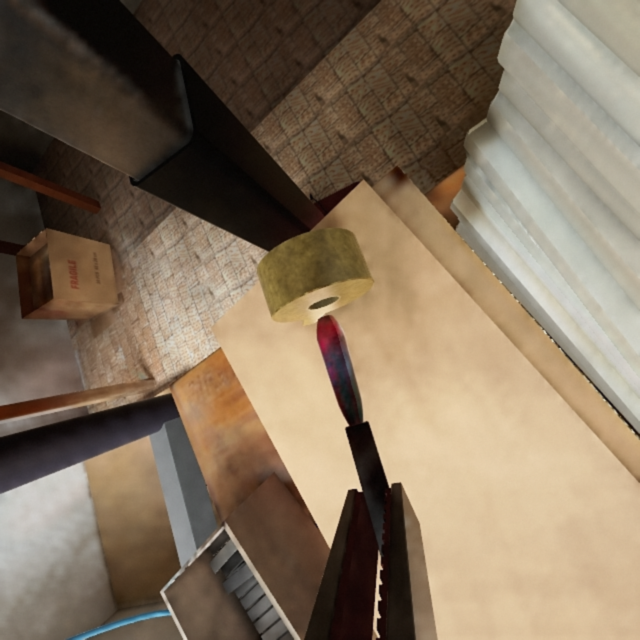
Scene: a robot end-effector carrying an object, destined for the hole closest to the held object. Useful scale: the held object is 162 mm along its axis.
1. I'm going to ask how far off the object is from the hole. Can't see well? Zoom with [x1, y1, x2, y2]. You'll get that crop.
[220, 260, 390, 430]
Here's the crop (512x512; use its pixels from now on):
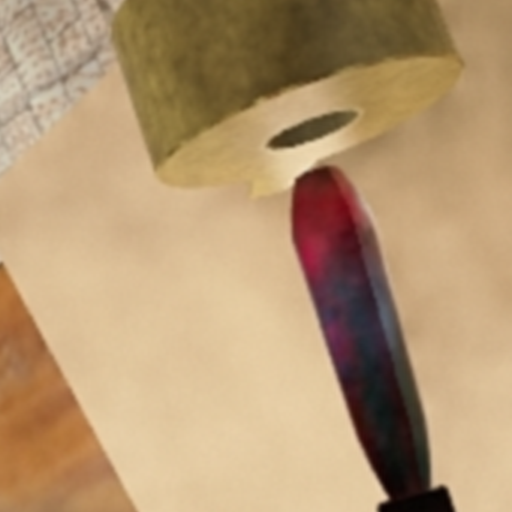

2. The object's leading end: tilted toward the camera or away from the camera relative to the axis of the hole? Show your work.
If it were straight, the object would be seen about 80° from end-on
It's seen about 71° from end-on
Its tail end leans 80 - 71 = 9° toward the camera, so its leading end points away from the camera
Answer: Away

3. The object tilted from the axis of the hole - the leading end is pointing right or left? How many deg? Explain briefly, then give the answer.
Leading end at (317, 176)
50 mm back along its center line: (392, 429)
If it were straight, that would be at (406, 421)
The difference has a component of 14.8 px left
At about 5.44 px/mm, that's 14.8 / 5.44 = 2.7 mm
Its tail end leans asin(2.7 / 50) = 3° that way, so its leading end points right
Answer: Right, 3°

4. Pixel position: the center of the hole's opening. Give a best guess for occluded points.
(312, 130)

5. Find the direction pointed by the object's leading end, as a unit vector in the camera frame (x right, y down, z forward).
[-0.26, -0.91, 0.33]

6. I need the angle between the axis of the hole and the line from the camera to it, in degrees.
77°

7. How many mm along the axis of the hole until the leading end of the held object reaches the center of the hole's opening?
9.7 mm

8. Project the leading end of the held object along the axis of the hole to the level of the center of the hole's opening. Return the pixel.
(300, 131)
